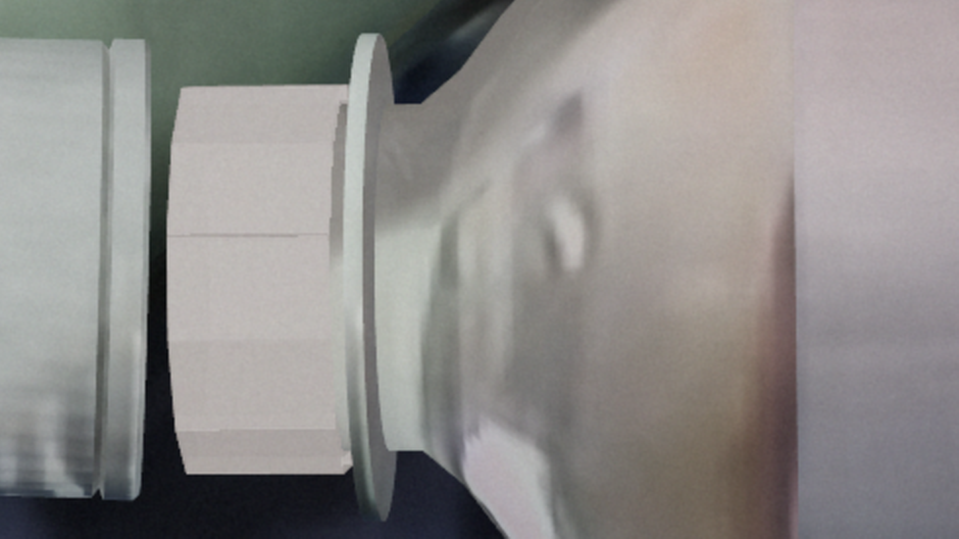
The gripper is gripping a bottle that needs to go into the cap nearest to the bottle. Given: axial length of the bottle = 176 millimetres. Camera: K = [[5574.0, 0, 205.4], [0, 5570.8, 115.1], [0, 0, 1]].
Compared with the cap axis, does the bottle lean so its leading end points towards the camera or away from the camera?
away

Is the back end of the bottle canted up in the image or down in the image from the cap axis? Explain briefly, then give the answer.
Leading end at (189, 278)
50 mm back along its center line: (788, 274)
If it were straight, that would be at (782, 292)
The difference has a component of 17.8 px up in the image
At about 11.95 px/mm, that's 17.8 / 11.95 = 1.5 mm
Its back end leans asin(1.5 / 50) = 2° that way, so its leading end points down in the image
Final answer: up
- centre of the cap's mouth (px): (144, 268)
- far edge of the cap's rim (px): (140, 268)
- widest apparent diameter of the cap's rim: 408 px
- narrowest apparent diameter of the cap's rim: 9 px
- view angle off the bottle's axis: 83°
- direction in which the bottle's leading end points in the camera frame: [-0.99, 0.01, 0.11]
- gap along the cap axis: 3.8 mm
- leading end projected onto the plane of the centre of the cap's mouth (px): (144, 277)
